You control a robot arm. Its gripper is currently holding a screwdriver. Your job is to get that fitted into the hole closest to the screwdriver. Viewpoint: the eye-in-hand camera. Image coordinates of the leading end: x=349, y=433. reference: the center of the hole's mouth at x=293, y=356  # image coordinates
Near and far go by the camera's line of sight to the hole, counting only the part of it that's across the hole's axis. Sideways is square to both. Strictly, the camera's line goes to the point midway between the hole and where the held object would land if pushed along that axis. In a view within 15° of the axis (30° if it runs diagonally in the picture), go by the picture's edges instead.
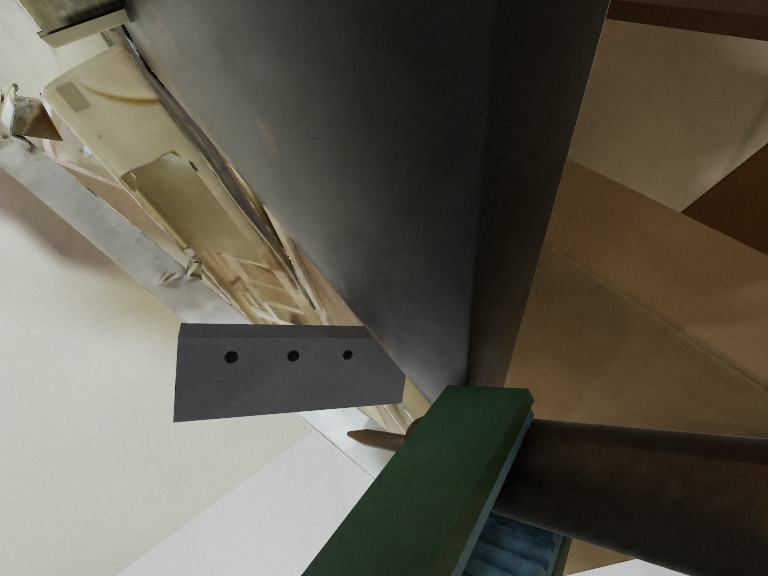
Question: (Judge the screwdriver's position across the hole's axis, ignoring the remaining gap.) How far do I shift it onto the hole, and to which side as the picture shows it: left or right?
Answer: 3 mm to the left

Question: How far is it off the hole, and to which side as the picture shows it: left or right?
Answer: 3 mm to the right

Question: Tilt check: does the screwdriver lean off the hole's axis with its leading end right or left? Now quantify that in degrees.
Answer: 24° left

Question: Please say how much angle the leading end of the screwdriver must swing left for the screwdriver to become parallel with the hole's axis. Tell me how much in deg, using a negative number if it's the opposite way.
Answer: -24

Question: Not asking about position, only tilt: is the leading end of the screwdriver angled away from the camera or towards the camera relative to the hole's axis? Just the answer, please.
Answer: Away

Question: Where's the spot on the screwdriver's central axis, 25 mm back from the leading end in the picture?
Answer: x=392, y=442

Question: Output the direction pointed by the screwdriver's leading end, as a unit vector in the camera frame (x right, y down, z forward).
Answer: [-0.64, 0.18, 0.75]

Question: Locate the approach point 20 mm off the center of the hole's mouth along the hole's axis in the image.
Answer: x=300, y=368

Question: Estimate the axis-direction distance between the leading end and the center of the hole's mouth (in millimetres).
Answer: 93

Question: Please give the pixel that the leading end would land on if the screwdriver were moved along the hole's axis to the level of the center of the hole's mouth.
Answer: x=296, y=349

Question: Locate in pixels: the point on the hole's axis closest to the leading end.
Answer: x=343, y=443
